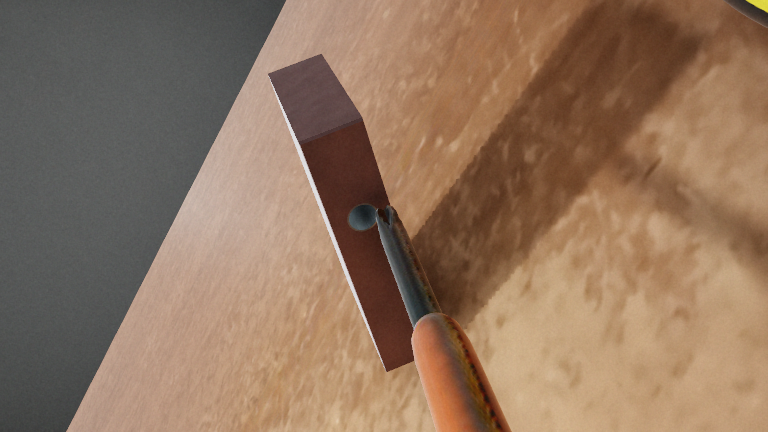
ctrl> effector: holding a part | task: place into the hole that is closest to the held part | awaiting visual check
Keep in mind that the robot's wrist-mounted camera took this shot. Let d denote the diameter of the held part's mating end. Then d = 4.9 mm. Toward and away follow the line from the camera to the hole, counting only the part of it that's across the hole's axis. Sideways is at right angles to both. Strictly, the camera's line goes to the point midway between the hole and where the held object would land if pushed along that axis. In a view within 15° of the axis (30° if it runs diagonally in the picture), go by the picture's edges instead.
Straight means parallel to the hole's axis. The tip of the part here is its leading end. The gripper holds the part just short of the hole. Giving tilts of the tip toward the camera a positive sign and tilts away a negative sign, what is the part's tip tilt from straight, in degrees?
-5°

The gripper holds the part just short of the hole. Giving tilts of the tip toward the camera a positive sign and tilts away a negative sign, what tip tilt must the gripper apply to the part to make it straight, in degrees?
+5°

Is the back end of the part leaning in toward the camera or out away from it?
toward

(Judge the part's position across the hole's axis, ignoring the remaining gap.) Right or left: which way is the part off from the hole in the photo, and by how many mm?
Right, 4.0 mm

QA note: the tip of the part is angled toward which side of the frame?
Right

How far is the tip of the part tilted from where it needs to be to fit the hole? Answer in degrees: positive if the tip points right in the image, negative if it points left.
+4°
